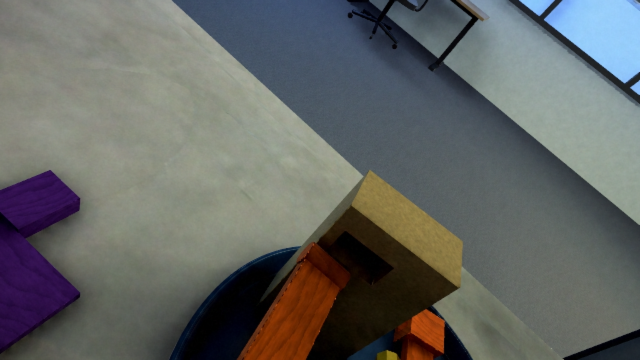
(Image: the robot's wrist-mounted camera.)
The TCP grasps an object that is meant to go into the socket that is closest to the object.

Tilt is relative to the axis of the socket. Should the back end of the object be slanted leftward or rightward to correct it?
It should be slanted rightward.

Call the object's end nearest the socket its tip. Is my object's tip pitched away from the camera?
No.

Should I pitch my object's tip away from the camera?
Yes.

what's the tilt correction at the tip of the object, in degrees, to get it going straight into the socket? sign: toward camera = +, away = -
-7.6°

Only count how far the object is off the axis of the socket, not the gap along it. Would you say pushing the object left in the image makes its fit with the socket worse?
Yes

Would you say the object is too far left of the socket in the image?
Yes

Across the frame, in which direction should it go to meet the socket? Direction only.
right

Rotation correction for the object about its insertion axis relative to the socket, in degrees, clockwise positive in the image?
-6.3

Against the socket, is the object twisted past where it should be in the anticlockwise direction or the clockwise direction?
clockwise

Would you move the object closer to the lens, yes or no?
Yes

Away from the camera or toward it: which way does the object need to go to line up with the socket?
toward

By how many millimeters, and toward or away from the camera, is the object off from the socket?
7.1 mm away from the camera.
